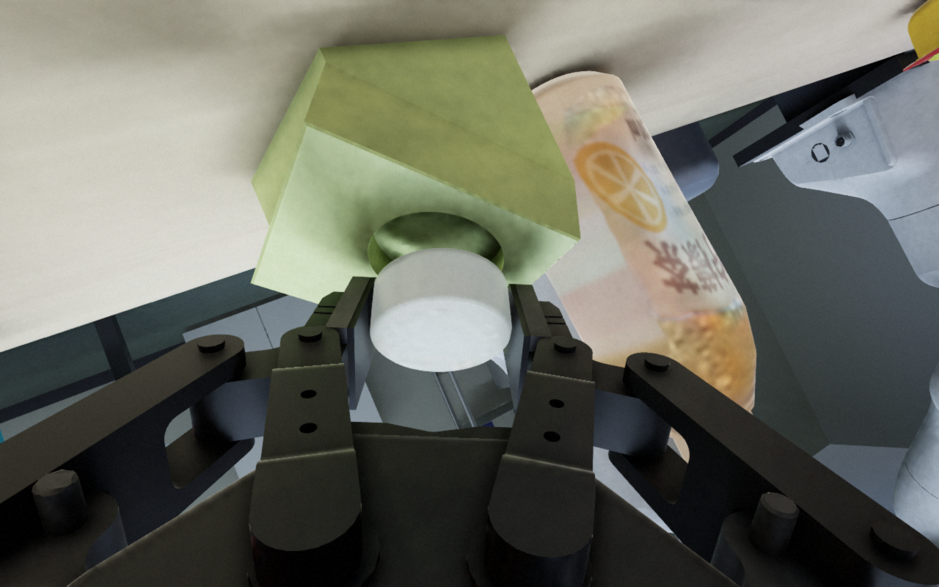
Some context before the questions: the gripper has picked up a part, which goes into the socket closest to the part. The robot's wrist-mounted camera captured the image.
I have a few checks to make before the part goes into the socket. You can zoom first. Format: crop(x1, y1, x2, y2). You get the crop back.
crop(310, 90, 600, 380)
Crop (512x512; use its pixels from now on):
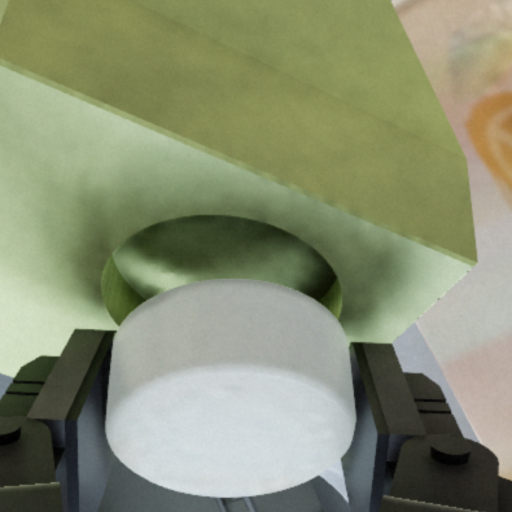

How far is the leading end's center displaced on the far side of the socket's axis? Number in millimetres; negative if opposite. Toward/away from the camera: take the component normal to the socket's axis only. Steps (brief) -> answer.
Leading end at (230, 354), socket at (221, 300)
Gap along the axis ≈ 8.3 mm
Pushed straight in, it lands at (234, 314)
Its miss has a component of 13.0 px away from the camera
Scale that way ≈ 3.73 px/mm
Offset = 13.0 / 3.73 = 3.5 mm
=> 3.5

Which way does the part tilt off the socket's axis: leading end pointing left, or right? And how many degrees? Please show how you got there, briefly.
Leading end at (230, 354)
10 mm back along its center line: (231, 404)
If it were straight, that would be at (225, 404)
The difference has a component of 5.2 px right
At about 6.3 px/mm, that's 5.2 / 6.3 = 0.8 mm
Its rear end leans asin(0.8 / 10) = 5° that way, so its leading end points left
=> Left, 5 degrees

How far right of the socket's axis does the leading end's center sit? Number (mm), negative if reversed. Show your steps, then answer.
Leading end at (230, 354), socket at (221, 300)
Gap along the axis ≈ 8.3 mm
Pushed straight in, it lands at (234, 314)
Its miss has a component of 13.9 px right
Scale that way ≈ 5.93 px/mm
Offset = 13.9 / 5.93 = 2.3 mm
=> 2.3

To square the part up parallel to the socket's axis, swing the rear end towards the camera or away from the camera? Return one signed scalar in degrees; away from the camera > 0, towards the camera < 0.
1

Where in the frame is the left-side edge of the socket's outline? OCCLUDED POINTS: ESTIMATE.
(100, 288)

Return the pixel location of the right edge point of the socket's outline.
(340, 312)

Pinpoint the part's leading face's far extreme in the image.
(223, 418)

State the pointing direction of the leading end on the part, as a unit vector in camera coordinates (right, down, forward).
[-0.04, -0.80, 0.59]

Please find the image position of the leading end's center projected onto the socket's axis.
(217, 339)
